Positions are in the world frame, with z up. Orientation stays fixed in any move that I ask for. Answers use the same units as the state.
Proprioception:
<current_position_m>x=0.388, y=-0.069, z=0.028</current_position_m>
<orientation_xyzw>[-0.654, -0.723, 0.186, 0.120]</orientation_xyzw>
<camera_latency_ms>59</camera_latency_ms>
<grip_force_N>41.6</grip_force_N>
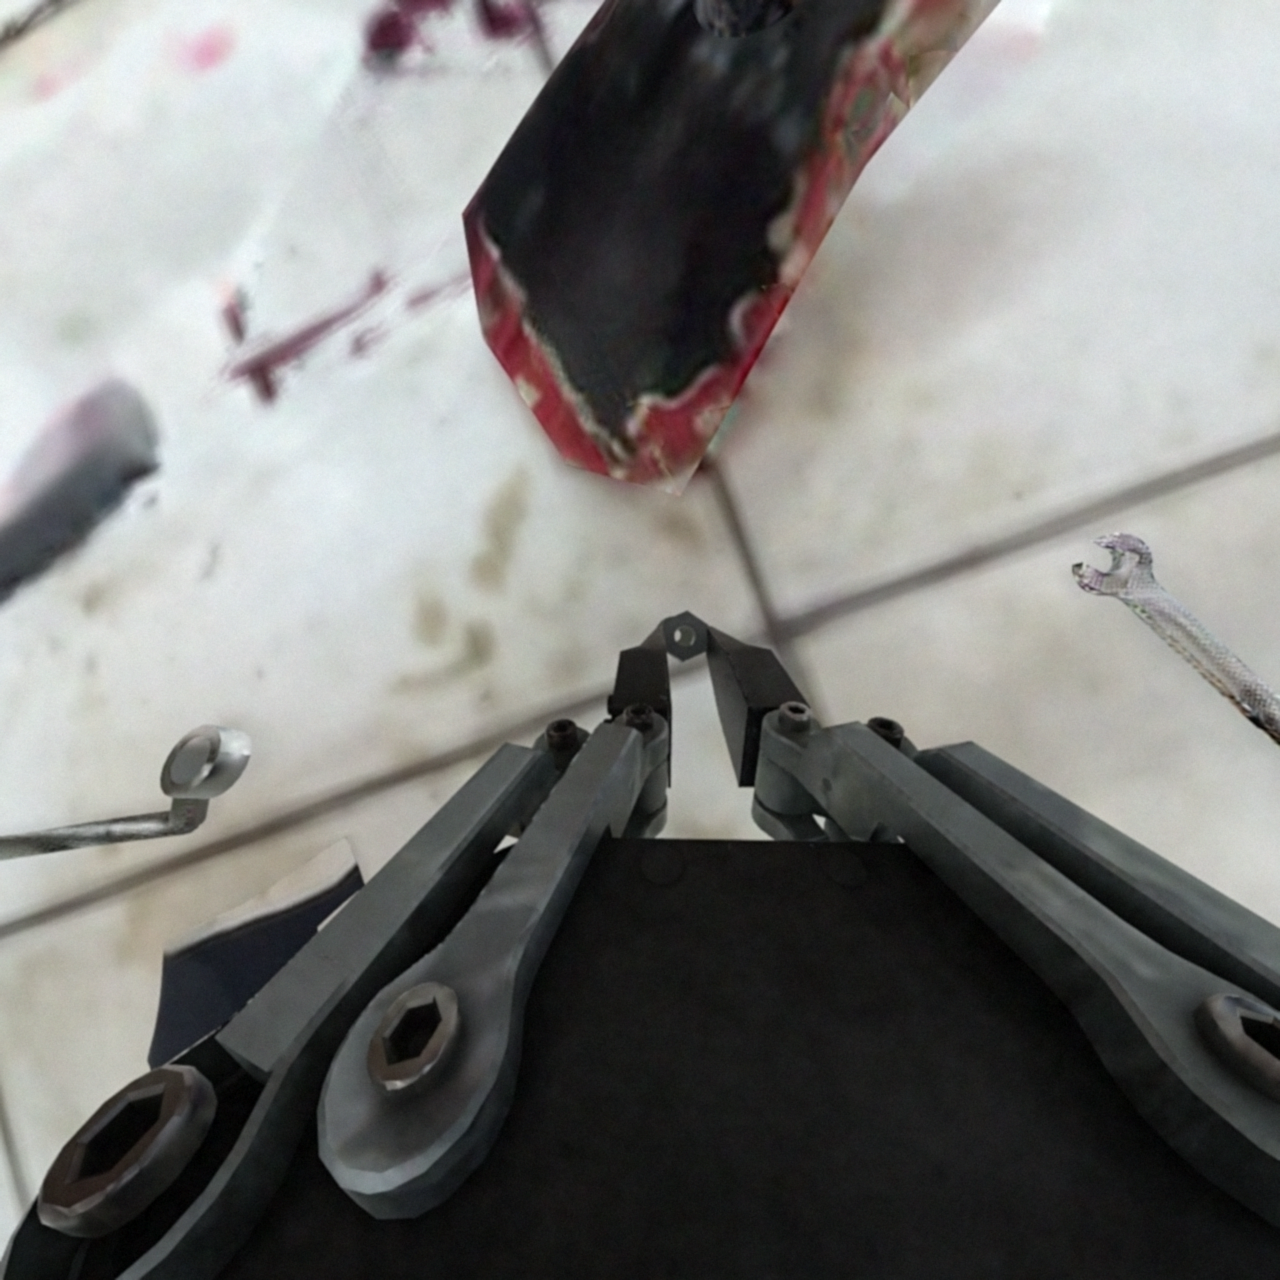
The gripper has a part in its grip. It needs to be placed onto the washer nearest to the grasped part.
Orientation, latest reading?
[-0.654, -0.723, 0.186, 0.120]
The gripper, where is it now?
x=0.388, y=-0.069, z=0.028
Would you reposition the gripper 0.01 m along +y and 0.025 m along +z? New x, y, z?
x=0.388, y=-0.059, z=0.053
